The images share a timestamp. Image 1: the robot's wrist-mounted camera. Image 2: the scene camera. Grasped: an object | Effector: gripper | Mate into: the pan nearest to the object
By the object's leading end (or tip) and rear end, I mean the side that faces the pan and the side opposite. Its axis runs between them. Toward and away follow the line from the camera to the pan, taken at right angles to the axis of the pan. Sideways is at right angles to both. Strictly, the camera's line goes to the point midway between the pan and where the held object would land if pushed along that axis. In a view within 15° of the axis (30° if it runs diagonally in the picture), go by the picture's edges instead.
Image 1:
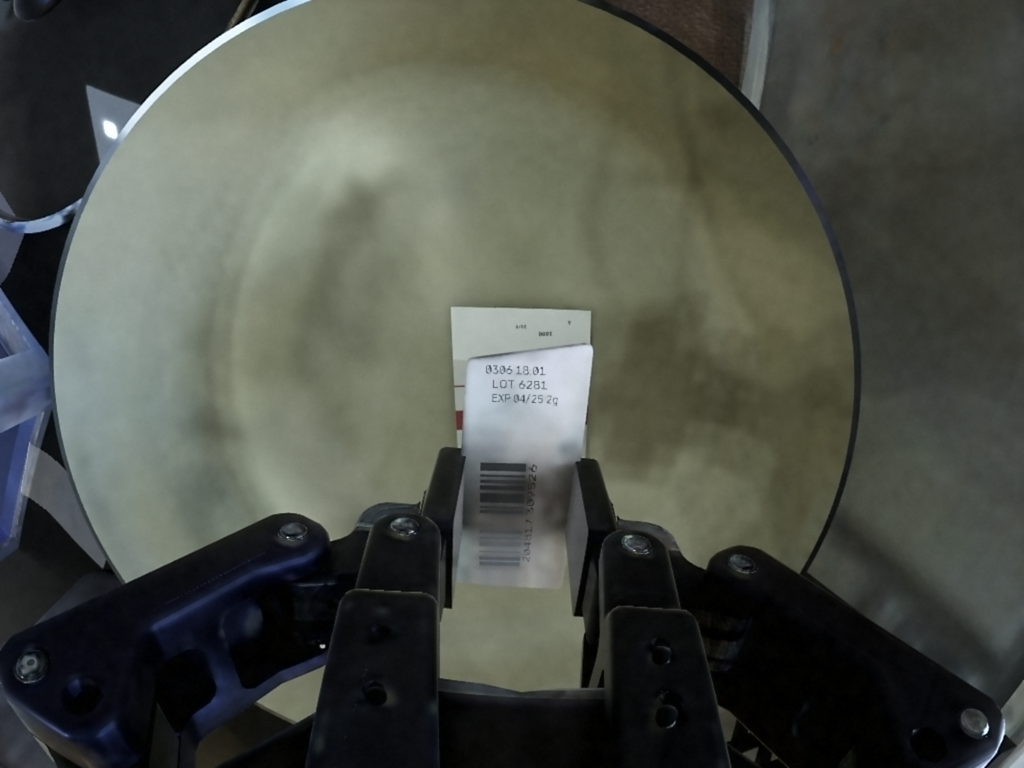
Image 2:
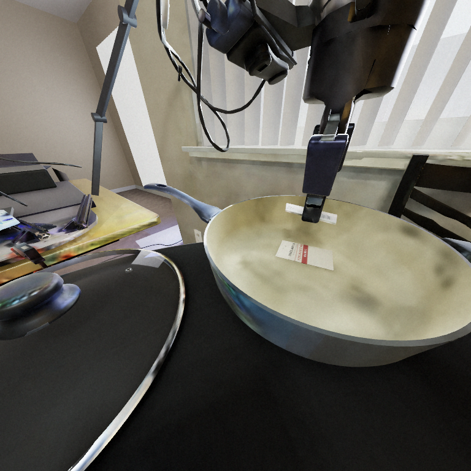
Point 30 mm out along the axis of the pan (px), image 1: [386, 539]
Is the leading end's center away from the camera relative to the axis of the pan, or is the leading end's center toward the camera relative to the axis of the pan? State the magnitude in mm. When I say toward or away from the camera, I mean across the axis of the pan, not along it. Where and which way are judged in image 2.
Away, 28 mm
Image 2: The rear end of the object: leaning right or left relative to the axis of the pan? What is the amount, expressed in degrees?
Right, 5.1°
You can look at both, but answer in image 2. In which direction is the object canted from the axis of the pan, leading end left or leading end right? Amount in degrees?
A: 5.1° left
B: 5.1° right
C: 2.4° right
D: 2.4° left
A
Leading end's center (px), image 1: [516, 478]
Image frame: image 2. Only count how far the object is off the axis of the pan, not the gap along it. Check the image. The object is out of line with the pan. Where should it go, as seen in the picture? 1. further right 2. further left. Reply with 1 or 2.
1
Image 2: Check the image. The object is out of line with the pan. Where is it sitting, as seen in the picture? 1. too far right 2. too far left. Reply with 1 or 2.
2
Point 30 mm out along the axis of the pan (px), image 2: [314, 206]
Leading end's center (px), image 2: [308, 213]
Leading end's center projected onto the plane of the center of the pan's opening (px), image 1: [515, 465]
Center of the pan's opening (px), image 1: [409, 479]
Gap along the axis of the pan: 7 mm
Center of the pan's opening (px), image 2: [309, 227]
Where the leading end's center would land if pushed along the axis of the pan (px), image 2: [307, 218]
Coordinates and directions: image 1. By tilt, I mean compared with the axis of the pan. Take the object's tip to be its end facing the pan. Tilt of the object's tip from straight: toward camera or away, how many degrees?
Toward, 5.0°
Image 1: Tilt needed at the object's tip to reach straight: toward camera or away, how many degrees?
Away, 5.0°
